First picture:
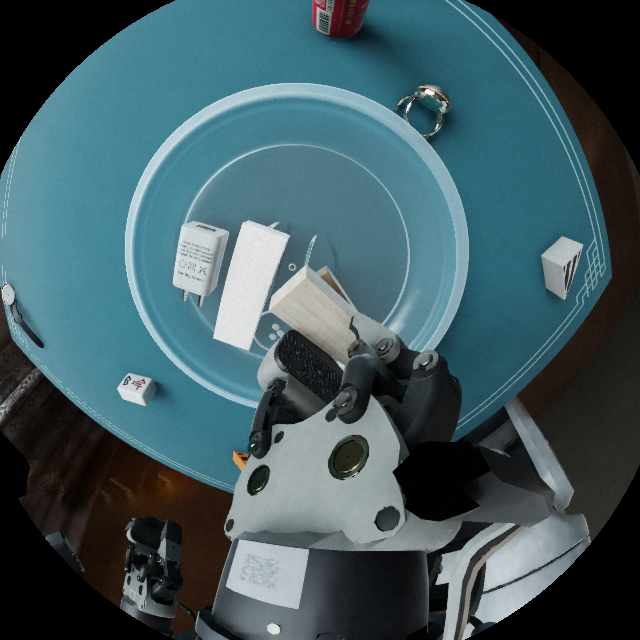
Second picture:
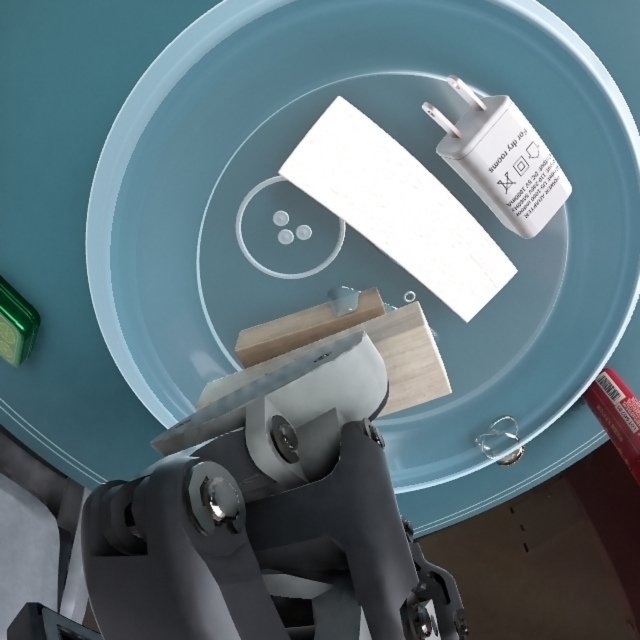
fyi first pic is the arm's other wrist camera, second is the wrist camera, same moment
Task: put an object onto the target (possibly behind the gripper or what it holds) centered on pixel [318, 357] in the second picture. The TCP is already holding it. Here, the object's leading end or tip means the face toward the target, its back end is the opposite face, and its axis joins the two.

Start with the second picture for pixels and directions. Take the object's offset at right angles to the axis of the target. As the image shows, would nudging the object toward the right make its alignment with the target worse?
No

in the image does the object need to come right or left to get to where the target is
right

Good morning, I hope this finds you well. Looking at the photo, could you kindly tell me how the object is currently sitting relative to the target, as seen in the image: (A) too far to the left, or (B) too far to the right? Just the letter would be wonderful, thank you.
A

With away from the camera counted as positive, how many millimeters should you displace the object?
-3 mm

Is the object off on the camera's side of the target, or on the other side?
the other side

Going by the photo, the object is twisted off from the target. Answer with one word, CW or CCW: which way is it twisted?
CCW

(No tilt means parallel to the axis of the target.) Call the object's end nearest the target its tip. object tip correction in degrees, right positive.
-8

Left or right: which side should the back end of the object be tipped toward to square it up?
Right
